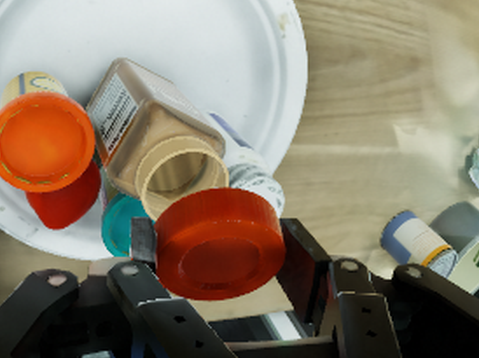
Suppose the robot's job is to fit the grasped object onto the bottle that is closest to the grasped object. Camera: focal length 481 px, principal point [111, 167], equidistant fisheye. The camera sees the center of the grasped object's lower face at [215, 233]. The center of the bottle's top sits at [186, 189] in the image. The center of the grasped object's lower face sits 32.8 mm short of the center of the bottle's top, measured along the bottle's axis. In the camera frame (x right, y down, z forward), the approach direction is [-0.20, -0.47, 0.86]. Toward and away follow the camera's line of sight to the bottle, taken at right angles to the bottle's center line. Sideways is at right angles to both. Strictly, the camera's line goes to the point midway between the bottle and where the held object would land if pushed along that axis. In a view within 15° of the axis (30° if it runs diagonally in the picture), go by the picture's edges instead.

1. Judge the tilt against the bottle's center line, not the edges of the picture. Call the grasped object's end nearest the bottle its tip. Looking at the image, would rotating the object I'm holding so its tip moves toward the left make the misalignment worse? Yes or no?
No

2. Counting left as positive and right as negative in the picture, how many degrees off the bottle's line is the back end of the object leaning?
16.7°

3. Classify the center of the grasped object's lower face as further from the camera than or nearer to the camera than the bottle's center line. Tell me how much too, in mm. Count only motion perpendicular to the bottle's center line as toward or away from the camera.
Nearer, 2.2 mm

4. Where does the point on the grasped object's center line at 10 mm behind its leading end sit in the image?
[219, 256]

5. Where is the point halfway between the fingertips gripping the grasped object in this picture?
[212, 240]

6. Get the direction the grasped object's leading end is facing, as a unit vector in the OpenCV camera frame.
[0.01, -0.65, 0.76]

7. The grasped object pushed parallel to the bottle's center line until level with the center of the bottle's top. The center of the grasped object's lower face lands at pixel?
[185, 185]

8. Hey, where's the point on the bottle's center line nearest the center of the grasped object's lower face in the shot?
[217, 237]
